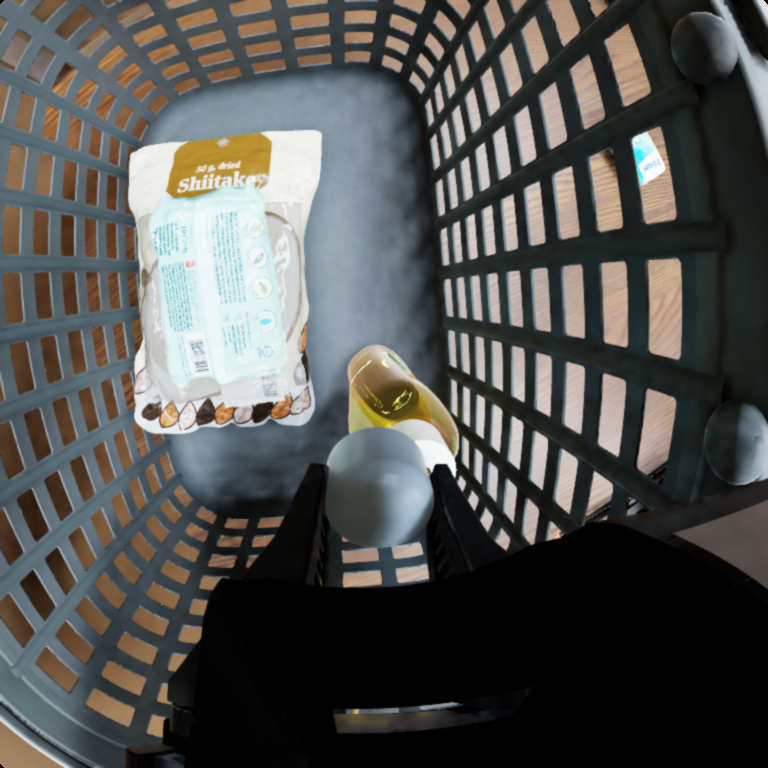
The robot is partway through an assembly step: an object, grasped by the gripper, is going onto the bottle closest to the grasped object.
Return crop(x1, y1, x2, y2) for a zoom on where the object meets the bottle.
crop(250, 310, 530, 590)
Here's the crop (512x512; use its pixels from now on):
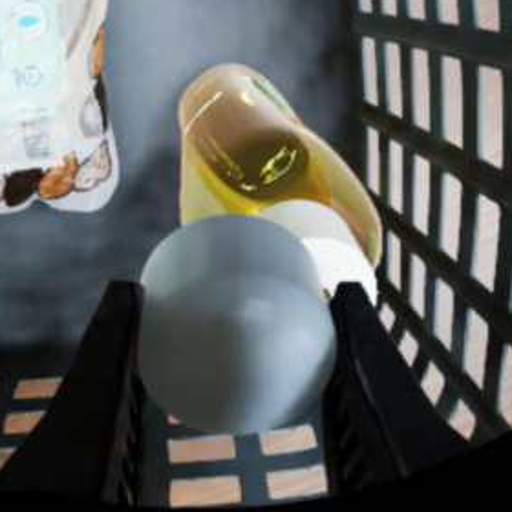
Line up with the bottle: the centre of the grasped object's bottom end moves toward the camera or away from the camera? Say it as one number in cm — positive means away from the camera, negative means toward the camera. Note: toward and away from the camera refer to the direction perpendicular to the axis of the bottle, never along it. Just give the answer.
1.0
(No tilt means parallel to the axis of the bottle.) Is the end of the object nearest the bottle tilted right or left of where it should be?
right
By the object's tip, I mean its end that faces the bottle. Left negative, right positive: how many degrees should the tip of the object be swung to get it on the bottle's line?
-1.9°
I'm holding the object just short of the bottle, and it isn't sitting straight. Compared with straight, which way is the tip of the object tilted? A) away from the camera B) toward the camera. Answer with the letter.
B
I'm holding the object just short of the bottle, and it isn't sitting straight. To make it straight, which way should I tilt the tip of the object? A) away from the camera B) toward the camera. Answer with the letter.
A
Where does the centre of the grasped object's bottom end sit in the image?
(230, 293)
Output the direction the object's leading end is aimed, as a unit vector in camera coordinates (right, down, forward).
[-0.08, -0.34, 0.94]
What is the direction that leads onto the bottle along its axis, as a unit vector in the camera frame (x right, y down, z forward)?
[-0.08, -0.23, 0.97]
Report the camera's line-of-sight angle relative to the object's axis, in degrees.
33.4 deg
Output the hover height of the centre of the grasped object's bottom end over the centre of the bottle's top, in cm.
0.7 cm
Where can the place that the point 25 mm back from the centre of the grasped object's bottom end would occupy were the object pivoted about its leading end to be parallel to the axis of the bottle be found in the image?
(240, 364)
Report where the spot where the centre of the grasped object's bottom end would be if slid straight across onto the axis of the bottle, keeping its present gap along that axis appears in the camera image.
(318, 318)
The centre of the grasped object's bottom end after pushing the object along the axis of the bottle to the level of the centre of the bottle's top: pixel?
(227, 277)
